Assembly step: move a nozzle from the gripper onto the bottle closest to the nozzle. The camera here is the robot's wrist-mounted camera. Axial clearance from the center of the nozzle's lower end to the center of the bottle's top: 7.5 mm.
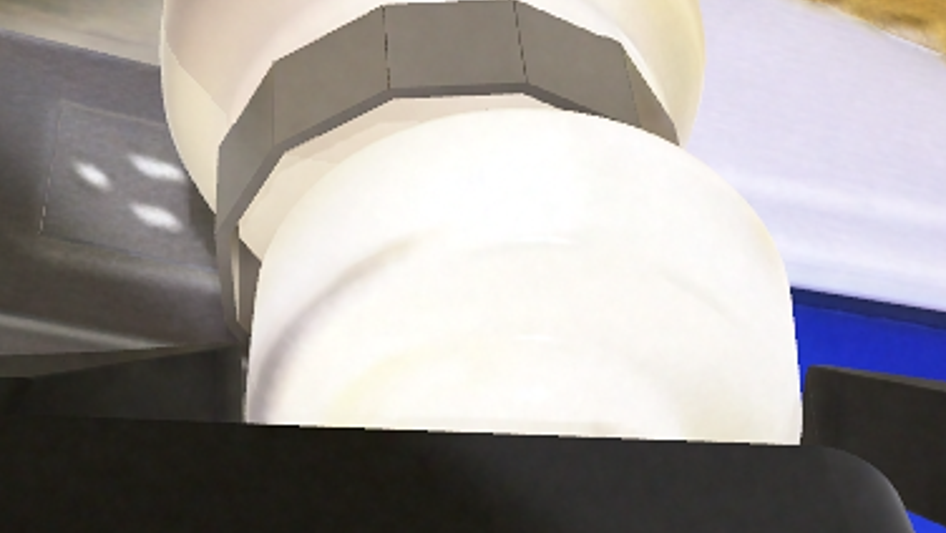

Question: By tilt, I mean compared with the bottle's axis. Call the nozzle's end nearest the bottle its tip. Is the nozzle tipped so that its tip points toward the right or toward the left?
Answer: Its tip points toward the right.

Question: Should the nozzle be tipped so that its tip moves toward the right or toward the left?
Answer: Its tip should move toward the left.

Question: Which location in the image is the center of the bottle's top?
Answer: (456, 271)

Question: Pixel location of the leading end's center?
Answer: (523, 319)

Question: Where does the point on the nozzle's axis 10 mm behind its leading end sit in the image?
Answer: (523, 395)

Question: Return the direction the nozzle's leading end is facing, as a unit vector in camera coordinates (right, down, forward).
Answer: [0.04, -0.67, 0.75]

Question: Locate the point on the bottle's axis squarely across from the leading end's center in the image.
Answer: (462, 323)

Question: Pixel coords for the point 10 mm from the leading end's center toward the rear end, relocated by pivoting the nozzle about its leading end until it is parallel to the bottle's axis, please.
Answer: (533, 394)

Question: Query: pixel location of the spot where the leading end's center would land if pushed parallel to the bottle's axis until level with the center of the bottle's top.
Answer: (515, 267)
